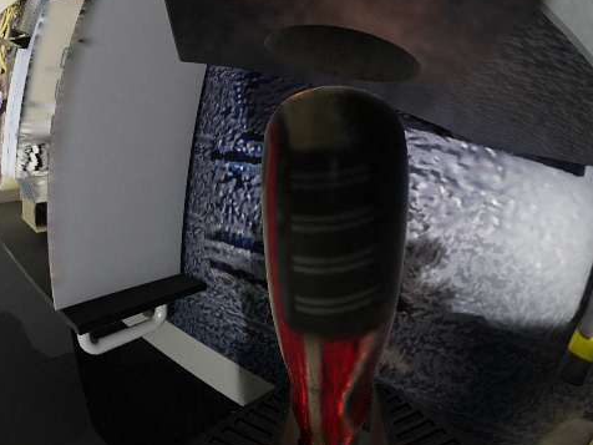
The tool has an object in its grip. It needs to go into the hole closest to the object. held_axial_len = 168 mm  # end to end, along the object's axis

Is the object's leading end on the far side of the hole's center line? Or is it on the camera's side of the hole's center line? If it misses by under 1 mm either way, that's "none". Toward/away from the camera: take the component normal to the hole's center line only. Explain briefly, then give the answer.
Leading end at (334, 86), hole at (342, 57)
Gap along the axis ≈ 7.0 mm
Pushed straight in, it lands at (341, 57)
Its miss has a component of 0.5 px away from the camera
Scale that way ≈ 1.48 px/mm
Offset = 0.5 / 1.48 = 0.3 mm
So: none
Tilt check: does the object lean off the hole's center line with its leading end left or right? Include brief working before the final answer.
Leading end at (334, 86)
50 mm back along its center line: (334, 302)
If it were straight, that would be at (292, 306)
The difference has a component of 41.3 px right
At about 4.16 px/mm, that's 41.3 / 4.16 = 9.9 mm
Its back end leans asin(9.9 / 50) = 11° that way, so its leading end points left
So: Left
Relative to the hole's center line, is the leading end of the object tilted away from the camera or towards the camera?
Towards
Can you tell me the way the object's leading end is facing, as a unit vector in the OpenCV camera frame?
[-0.02, -0.91, -0.42]
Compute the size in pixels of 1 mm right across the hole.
4.8
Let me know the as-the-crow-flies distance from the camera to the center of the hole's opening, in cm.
7.4 cm
